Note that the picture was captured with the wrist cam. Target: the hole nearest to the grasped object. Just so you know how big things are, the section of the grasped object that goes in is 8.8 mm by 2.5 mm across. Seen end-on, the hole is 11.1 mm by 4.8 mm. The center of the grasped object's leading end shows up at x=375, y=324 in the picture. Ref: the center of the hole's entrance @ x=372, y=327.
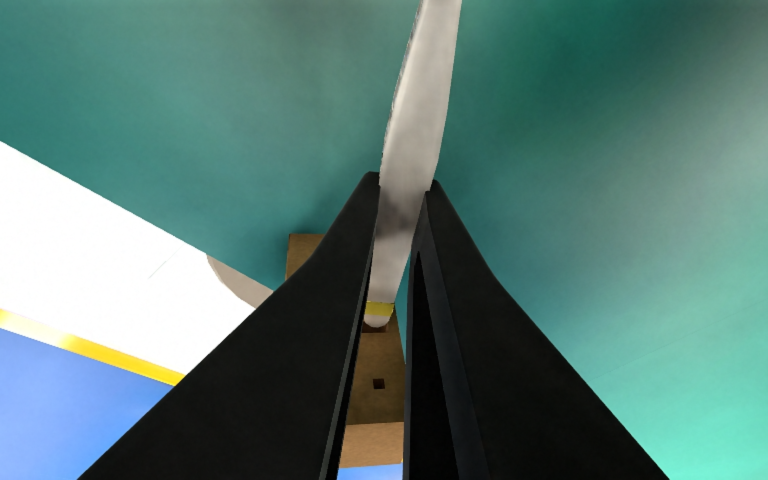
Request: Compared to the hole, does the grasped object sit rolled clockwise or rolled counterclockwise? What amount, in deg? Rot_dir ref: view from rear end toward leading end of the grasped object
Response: clockwise, 9°

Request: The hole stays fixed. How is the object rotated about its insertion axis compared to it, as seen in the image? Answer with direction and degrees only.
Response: clockwise 9 degrees

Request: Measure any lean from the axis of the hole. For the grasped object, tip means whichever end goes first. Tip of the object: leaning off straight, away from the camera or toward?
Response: Away

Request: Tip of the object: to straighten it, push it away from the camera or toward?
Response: Toward

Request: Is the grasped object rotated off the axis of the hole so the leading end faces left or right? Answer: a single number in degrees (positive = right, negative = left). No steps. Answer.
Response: 0
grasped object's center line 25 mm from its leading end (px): x=381, y=289
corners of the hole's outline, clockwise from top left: x=355, y=321, x=387, y=321, x=389, y=332, x=356, y=333
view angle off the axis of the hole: 38°
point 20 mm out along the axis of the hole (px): x=379, y=286
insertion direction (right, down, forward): [-0.12, 0.76, 0.64]
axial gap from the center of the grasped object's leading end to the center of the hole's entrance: 1.5 mm
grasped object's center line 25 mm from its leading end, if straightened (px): x=384, y=271
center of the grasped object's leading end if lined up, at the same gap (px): x=372, y=324
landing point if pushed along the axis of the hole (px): x=374, y=327
